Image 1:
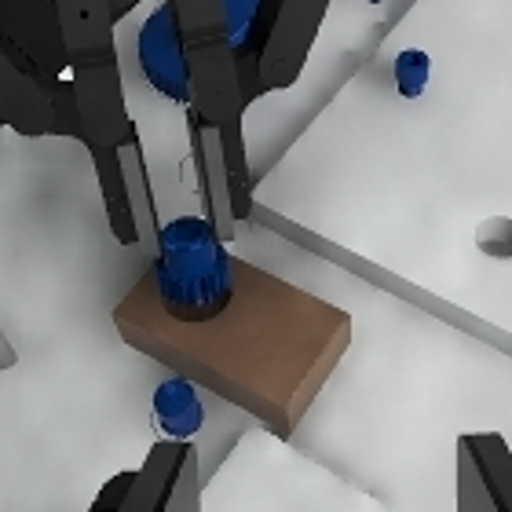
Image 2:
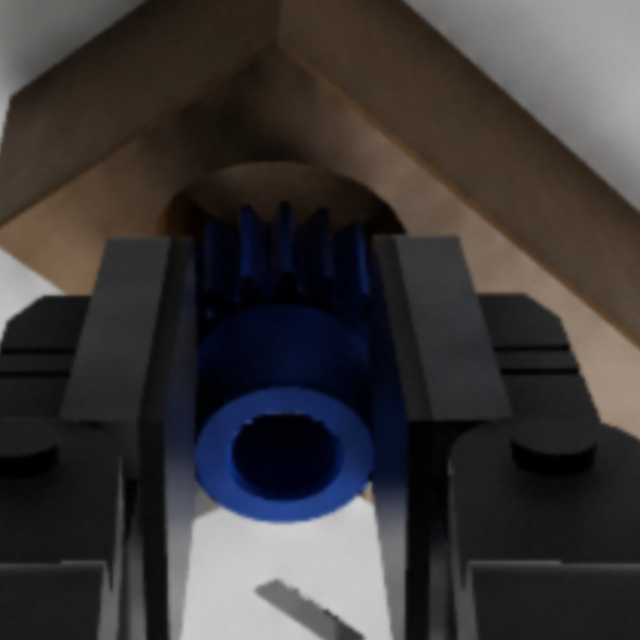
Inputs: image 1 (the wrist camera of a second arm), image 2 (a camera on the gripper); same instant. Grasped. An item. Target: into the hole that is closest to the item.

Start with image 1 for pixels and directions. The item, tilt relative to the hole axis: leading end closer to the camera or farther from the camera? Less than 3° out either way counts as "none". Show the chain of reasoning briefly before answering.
Leading end at [194, 282]
20 mm back along its center line: [186, 233]
If it were straight, that would be at [184, 245]
The difference has a component of 12.2 px farther from the camera
At about 2.73 px/mm, that's 12.2 / 2.73 = 4.5 mm
Its tail end leans asin(4.5 / 20) = 13° that way, so its leading end points closer to the camera
Answer: closer
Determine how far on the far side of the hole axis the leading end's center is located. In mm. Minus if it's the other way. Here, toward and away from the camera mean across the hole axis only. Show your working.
Image 1: leading end at [194, 282], hole at [196, 290]
Image 2: leading end at [279, 304], hole at [281, 251]
Let g be the gap along the axis, d the offset away from image 1's camera, and s the offset to the right in image 1
s ≈ 0.2 mm
In image 1 it looks 2.8 mm out along the axis: 0.55 g + 0.83 d = 2.8
In image 2 it looks 4.7 mm out along the axis: 0.75 g - 0.66 d - 0.05 s = 4.7
Solving: g = 5.8 mm, d = -0.5 mm
Answer: -0.5
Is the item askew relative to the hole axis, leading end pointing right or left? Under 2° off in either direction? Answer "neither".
left
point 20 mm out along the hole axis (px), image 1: [186, 255]
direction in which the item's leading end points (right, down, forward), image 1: [0.04, 0.75, 0.66]
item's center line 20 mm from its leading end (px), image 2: [284, 453]
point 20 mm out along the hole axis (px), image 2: [267, 429]
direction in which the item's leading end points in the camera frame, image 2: [-0.01, -0.56, 0.83]
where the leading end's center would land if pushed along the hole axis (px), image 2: [283, 255]
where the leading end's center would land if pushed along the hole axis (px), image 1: [197, 292]
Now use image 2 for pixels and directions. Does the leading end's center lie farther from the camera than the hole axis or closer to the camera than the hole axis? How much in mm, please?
farther, 0.5 mm
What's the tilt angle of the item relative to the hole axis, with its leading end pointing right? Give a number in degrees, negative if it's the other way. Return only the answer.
-4
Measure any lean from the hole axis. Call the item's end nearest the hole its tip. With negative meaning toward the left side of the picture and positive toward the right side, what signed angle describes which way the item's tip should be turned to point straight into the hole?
+4°
